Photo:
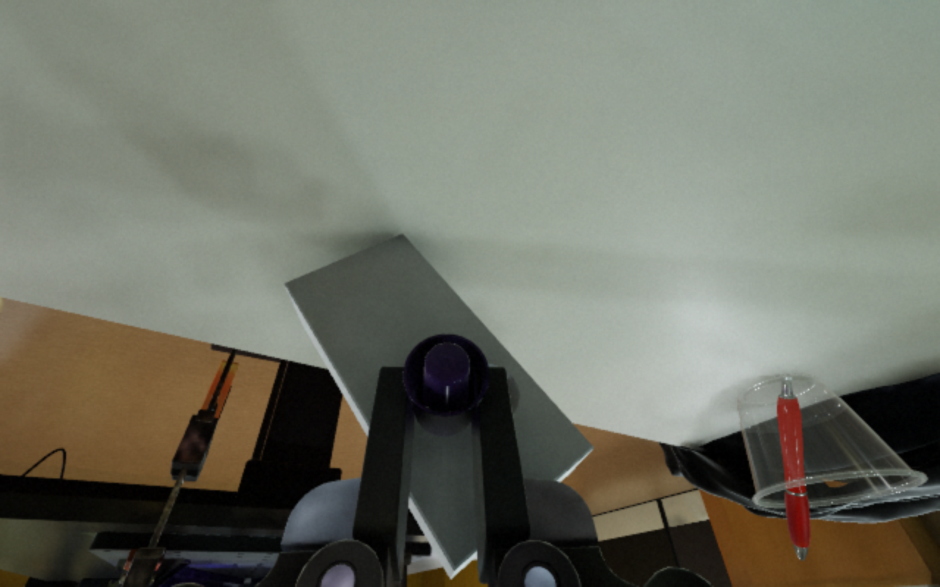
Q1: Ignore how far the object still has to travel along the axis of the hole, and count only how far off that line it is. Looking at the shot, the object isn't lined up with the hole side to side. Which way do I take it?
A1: Right
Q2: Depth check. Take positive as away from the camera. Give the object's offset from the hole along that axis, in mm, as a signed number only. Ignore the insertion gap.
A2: -17.2
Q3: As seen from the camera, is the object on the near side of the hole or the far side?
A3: near
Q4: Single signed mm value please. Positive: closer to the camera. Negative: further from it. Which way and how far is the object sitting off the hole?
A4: 17.2
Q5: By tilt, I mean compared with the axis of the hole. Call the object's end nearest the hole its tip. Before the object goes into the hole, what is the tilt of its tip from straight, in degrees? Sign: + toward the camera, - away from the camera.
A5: -7°
